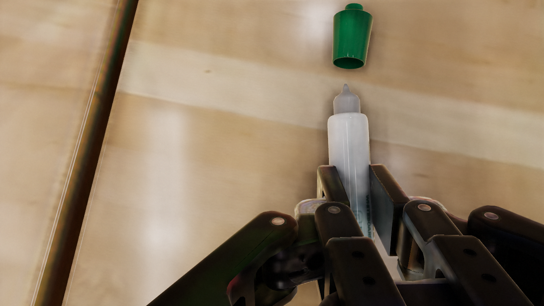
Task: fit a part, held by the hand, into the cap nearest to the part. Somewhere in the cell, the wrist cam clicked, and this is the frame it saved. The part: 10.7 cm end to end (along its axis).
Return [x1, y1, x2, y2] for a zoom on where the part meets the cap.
[270, 20, 440, 190]
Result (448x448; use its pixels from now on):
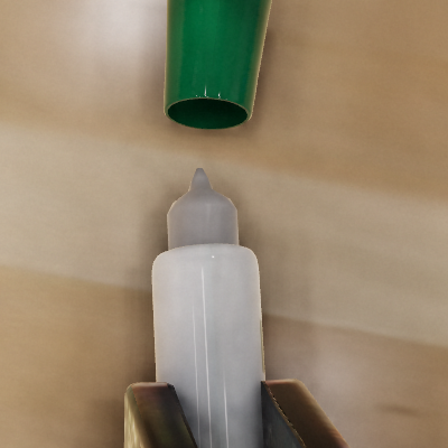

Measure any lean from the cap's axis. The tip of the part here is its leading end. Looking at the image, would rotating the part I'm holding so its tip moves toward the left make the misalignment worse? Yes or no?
Yes

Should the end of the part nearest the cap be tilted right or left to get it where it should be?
right
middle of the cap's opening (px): (207, 114)
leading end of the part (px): (199, 168)
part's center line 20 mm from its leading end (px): (205, 283)
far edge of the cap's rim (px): (205, 128)
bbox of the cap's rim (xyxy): [167, 98, 247, 128]
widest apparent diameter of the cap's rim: 80 px
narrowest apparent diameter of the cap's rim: 30 px
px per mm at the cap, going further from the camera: 2.2
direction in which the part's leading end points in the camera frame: [-0.02, -0.99, 0.15]
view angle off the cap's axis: 68 degrees
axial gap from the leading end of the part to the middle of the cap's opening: 11 mm
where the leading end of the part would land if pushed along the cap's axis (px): (205, 110)
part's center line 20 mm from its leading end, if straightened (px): (187, 283)
